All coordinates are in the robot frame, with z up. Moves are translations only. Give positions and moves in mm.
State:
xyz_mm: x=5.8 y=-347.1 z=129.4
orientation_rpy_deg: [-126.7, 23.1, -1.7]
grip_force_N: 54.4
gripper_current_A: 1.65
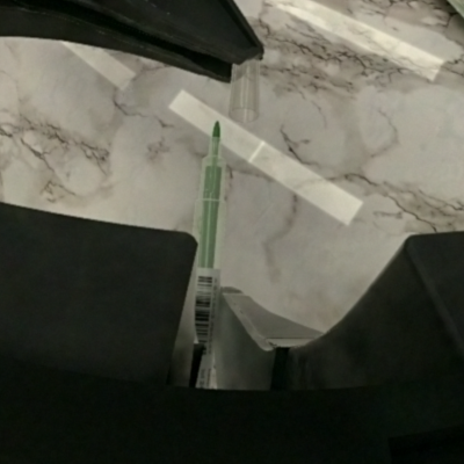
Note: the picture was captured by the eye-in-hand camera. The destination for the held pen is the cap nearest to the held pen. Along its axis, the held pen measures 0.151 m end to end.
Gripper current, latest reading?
1.65 A
